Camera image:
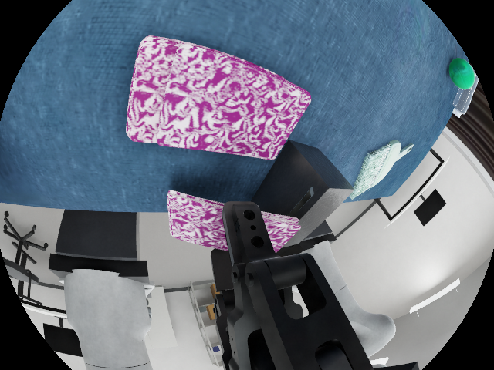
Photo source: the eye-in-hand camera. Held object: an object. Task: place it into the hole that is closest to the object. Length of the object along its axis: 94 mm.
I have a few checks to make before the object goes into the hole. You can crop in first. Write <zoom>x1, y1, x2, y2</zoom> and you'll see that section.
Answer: <zoom>110, 150, 330, 370</zoom>
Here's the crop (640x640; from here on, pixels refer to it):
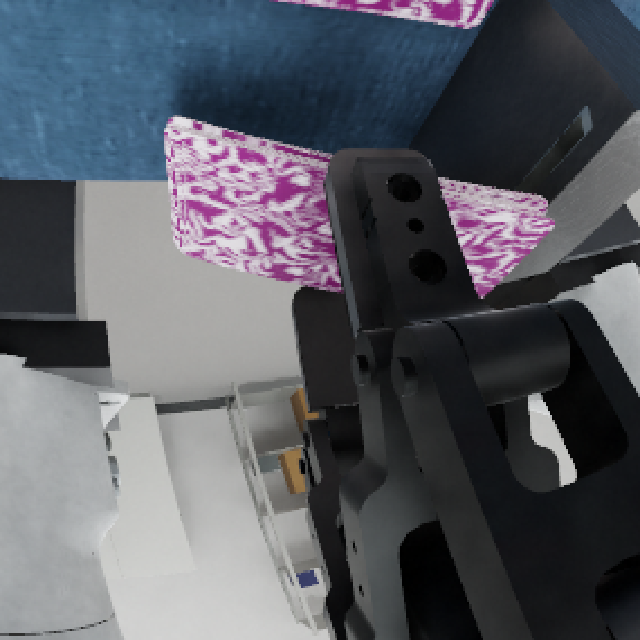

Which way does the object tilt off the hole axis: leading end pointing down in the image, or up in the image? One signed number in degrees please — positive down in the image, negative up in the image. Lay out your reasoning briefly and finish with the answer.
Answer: Leading end at (510, 268)
50 mm back along its center line: (330, 236)
If it were straight, that would be at (344, 299)
The difference has a component of 62.4 px up in the image
At about 4.15 px/mm, that's 62.4 / 4.15 = 15.0 mm
Its tail end leans asin(15.0 / 50) = 17° that way, so its leading end points down in the image
Answer: +17

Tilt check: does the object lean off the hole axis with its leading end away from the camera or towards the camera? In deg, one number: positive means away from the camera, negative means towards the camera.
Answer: -18
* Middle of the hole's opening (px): (519, 196)
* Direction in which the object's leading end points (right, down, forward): [0.96, 0.23, 0.15]
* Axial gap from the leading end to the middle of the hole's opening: 3.3 mm
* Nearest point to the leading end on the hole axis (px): (511, 197)
